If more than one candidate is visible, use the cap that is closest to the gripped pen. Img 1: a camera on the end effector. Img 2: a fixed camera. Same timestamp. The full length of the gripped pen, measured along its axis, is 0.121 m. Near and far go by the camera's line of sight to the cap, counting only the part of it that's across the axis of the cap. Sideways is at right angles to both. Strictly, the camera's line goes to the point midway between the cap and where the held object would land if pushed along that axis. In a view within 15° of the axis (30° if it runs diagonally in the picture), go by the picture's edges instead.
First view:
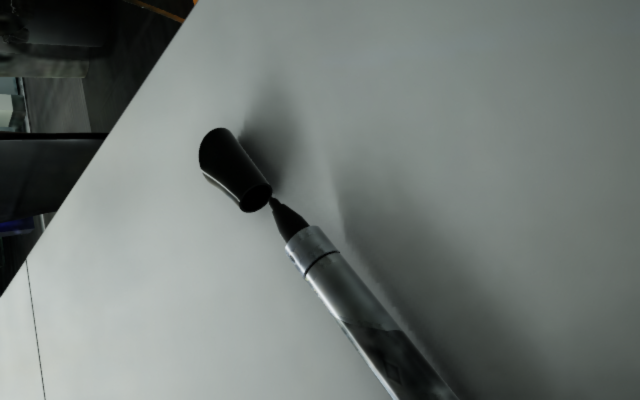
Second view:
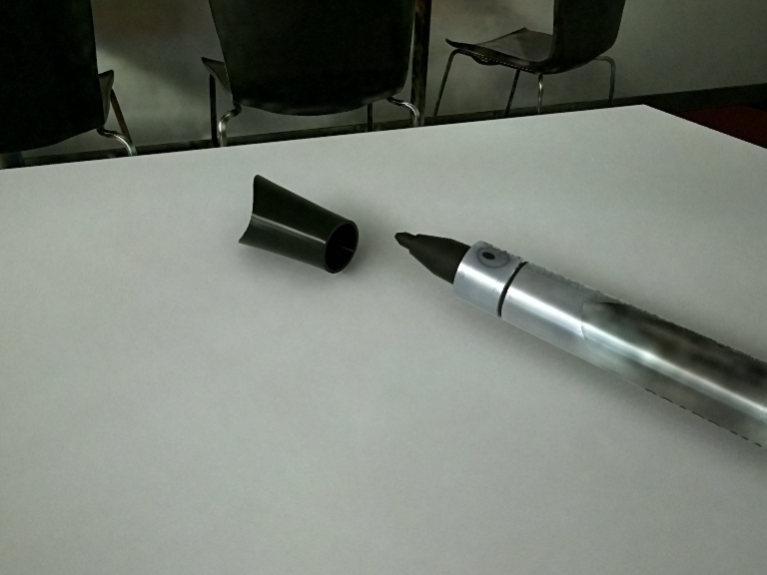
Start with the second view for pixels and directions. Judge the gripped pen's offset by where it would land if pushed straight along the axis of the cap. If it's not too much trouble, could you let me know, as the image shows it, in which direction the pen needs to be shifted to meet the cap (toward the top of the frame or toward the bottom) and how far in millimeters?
Toward the bottom of the frame, 8.7 mm
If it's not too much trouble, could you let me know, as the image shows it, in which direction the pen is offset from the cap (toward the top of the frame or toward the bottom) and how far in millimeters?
Toward the top of the frame, 8.7 mm
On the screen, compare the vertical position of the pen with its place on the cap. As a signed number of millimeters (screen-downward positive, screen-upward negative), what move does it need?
+8.7 mm
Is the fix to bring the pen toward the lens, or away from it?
Toward the lens, 5.3 mm.
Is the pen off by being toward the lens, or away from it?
Away from the lens, 5.3 mm.
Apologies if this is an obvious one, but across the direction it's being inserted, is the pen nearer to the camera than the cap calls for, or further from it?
further
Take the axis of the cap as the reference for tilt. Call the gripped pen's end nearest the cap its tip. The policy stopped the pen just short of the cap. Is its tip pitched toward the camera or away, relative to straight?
Its tip is pitched away from the camera.
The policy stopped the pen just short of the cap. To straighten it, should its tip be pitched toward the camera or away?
Its tip should be pitched toward the camera.
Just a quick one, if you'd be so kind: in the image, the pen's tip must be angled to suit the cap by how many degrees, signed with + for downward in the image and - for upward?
+3°
